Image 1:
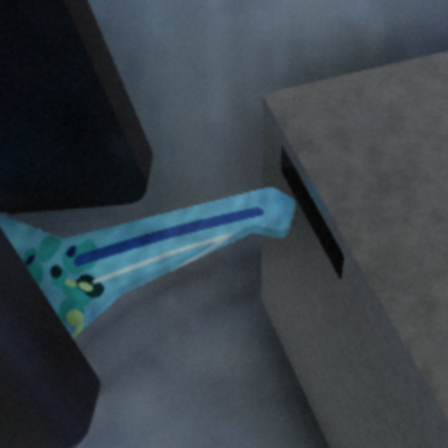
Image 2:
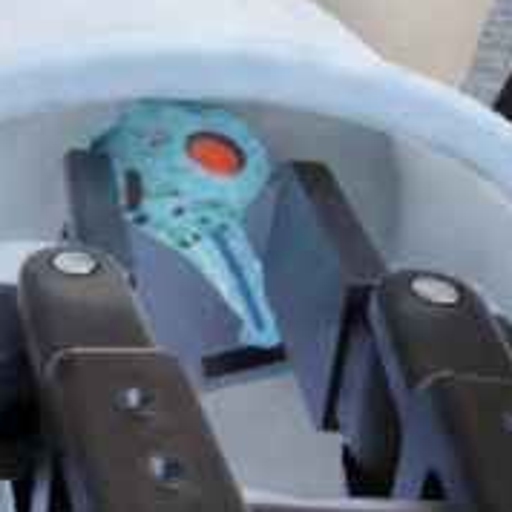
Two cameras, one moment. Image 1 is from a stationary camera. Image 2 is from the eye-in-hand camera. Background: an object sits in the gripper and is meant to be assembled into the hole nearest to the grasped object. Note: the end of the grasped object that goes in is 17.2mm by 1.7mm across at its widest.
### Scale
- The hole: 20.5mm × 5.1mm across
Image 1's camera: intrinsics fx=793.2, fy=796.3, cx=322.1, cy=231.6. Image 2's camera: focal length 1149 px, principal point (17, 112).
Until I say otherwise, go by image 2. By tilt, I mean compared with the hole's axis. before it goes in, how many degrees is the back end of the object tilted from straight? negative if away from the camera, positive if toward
+4°
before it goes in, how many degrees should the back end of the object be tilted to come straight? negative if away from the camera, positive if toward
-4°
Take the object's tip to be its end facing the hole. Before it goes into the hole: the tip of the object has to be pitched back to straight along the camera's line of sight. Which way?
Toward the lens
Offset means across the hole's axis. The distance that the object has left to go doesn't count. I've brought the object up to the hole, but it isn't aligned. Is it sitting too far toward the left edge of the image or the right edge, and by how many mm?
The right edge, 2.3 mm
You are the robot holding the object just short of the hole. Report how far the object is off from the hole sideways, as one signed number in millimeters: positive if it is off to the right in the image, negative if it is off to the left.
+2.3 mm
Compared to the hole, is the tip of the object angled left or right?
Right.
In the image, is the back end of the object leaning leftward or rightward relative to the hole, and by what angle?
Leftward, 7°
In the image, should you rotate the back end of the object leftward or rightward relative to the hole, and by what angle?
Rightward, 7°
